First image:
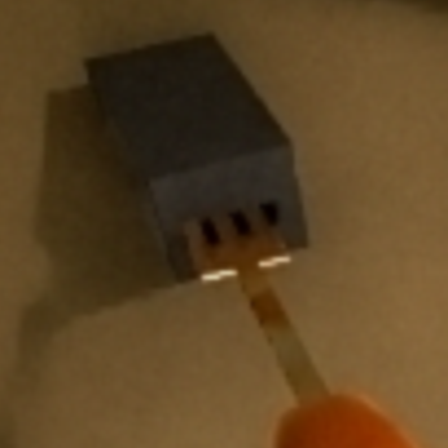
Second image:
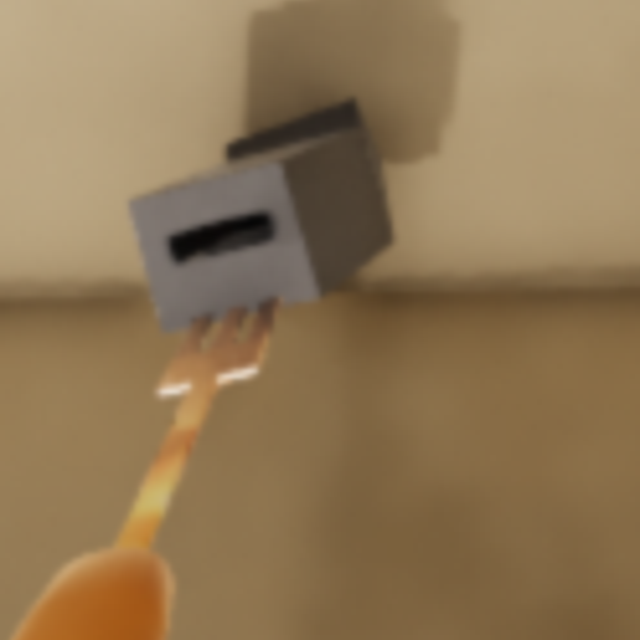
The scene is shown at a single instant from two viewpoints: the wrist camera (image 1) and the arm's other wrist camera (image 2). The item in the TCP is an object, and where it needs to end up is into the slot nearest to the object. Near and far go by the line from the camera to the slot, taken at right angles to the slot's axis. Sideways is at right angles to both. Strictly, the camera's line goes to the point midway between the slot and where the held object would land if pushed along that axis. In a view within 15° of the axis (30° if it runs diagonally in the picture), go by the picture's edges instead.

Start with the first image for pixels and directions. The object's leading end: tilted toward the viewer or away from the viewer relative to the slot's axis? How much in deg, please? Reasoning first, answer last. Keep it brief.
If it were straight, the object would be seen about 32° from end-on
It's seen about 19° from end-on
Its rear end leans 32 - 19 = 13° toward the viewer, so its leading end points away from the viewer
Final answer: Away, 13 deg

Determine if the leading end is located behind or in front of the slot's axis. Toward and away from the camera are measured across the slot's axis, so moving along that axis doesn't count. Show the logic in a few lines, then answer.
The first image: leading end at [219, 215], slot at [234, 224]
The second image: leading end at [238, 308], slot at [220, 237]
Let g be the gap along the axis, d the offset away from the first image's camera, and s the offset to the right in the first image
s ≈ -1.6 mm
In the first image it looks -2.6 mm out along the axis: 0.55 g + 0.84 d + 0.01 s = -2.6
In the second image it looks 11.4 mm across the axis (down is positive): -1.0 d + 0.07 s = 11.4
Solving: g = 12.9 mm, d = -11.5 mm
Final answer: In front

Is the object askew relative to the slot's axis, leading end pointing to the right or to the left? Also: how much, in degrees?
0 deg

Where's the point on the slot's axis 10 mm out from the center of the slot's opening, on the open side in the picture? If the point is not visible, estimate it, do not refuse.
[249, 250]

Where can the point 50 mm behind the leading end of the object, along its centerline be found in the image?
[276, 318]

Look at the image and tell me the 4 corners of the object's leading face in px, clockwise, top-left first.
[179, 221], [257, 203], [258, 209], [181, 228]

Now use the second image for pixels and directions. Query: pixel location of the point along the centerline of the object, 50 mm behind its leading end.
[170, 466]

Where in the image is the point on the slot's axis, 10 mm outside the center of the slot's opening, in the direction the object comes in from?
[200, 247]

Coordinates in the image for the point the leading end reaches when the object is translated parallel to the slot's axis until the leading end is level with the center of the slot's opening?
[262, 293]

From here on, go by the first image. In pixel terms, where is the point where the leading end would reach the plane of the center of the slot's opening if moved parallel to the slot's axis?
[200, 182]

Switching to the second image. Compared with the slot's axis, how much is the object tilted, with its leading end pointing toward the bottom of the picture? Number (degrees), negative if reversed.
-14

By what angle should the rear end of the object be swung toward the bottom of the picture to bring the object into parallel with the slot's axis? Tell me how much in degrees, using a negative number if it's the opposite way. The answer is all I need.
-14
